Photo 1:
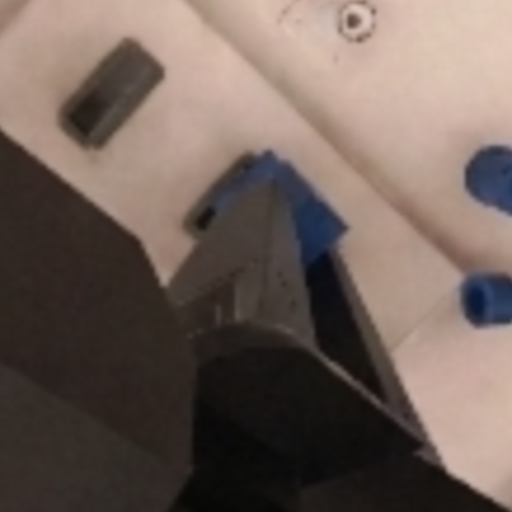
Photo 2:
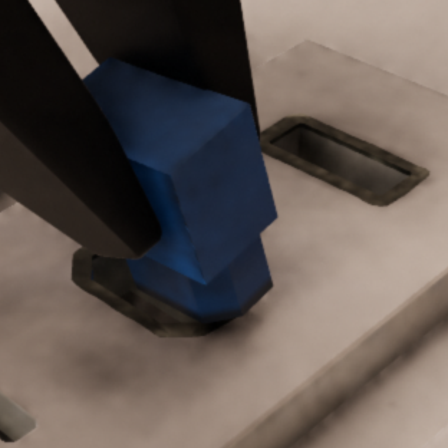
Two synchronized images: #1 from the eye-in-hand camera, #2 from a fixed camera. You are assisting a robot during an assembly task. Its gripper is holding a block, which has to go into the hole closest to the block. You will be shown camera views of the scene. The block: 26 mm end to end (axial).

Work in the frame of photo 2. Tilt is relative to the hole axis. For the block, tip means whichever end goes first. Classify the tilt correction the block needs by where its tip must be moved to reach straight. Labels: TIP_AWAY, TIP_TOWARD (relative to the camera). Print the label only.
TIP_TOWARD
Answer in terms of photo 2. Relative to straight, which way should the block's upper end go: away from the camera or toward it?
Its upper end should go away from the camera.
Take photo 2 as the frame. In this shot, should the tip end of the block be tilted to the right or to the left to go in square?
It should be tilted to the left.
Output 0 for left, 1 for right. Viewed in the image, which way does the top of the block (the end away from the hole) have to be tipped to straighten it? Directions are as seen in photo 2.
1
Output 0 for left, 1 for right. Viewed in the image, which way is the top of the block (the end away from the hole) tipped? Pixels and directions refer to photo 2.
0
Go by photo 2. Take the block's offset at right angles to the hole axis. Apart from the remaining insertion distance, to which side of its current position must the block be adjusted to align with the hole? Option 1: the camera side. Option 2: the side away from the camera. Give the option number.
2
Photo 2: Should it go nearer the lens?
No
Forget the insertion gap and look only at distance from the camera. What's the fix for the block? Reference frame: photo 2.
Move it away from the camera.
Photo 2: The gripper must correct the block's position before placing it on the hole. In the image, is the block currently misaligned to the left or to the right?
To the right
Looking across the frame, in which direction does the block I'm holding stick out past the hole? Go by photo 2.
To the right.
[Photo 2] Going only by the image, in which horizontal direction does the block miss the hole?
Rightward
